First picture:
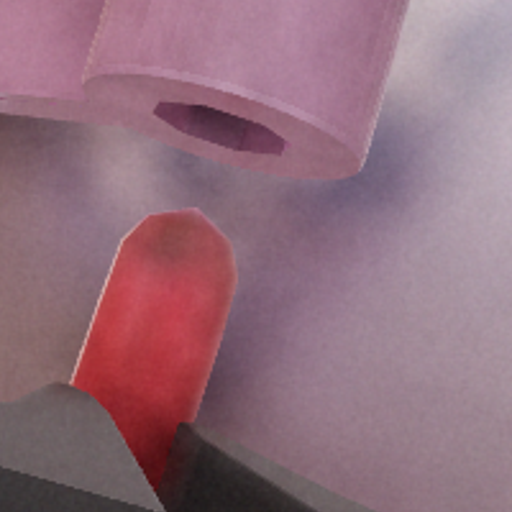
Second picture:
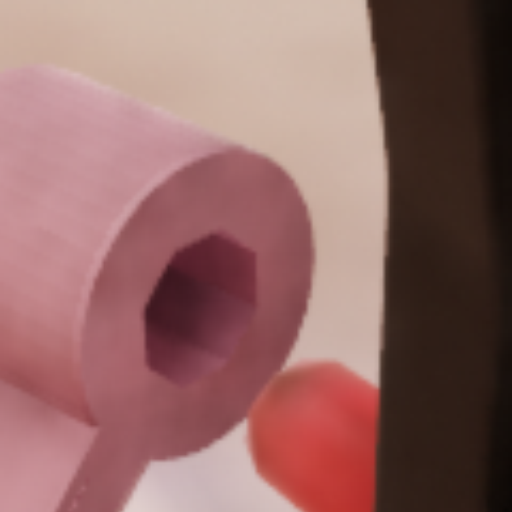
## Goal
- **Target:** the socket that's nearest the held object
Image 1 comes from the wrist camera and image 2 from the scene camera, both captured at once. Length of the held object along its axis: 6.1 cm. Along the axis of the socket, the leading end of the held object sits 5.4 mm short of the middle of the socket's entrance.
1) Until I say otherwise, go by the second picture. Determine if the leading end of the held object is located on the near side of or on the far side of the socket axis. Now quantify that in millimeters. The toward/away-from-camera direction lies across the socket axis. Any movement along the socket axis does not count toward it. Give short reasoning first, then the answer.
The second picture: leading end at (263, 388), socket at (201, 309)
The first picture: leading end at (194, 206), socket at (221, 128)
Let g be the gap along the axis, d the offset away from the second picture's camera, and s the offset downward in the second picture
s ≈ 2.9 mm
In the second picture it looks 5.9 mm out along the axis: 0.77 g + 0.64 d - 0.01 s = 5.9
In the first picture it looks -0.3 mm across the axis (right is positive): 0.69 d - 0.73 s = -0.3
Solving: g = 5.5 mm, d = 2.6 mm
Final answer: 2.6 mm to the far side
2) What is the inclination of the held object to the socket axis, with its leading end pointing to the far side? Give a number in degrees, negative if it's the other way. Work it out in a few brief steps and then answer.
If it were straight, the held object would be seen about 52° from end-on
It's seen about 63° from end-on
Its tail end leans 63 - 52 = 11° to the far side, so its leading end points to the near side
Final answer: -11
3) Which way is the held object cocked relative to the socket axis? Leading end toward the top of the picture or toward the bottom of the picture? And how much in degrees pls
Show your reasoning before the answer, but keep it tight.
Leading end at (263, 388)
10 mm back along its center line: (371, 473)
If it were straight, that would be at (373, 442)
The difference has a component of 28.9 px toward the bottom of the picture
At about 15.62 px/mm, that's 28.9 / 15.62 = 1.9 mm
Its tail end leans asin(1.9 / 10) = 11° that way, so its leading end points toward the top of the picture
Final answer: 11 deg up
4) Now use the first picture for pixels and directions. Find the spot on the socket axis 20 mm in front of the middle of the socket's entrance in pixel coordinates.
(145, 384)
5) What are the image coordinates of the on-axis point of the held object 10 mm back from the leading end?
(155, 332)
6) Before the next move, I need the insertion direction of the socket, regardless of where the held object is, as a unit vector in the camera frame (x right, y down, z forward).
[0.26, -0.94, 0.20]
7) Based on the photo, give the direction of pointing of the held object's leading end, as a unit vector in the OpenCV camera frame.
[0.30, -0.95, -0.05]
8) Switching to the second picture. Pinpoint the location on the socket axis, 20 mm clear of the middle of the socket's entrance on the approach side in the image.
(424, 415)
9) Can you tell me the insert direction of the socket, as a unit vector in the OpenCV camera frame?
[-0.71, -0.42, 0.57]
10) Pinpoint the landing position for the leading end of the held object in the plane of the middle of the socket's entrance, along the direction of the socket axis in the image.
(206, 360)
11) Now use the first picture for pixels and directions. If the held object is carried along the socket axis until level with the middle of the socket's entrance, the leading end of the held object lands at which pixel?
(214, 139)
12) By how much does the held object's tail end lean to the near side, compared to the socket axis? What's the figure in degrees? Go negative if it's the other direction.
-15
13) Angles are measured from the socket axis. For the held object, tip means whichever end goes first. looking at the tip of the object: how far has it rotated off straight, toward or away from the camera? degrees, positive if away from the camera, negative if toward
-15°
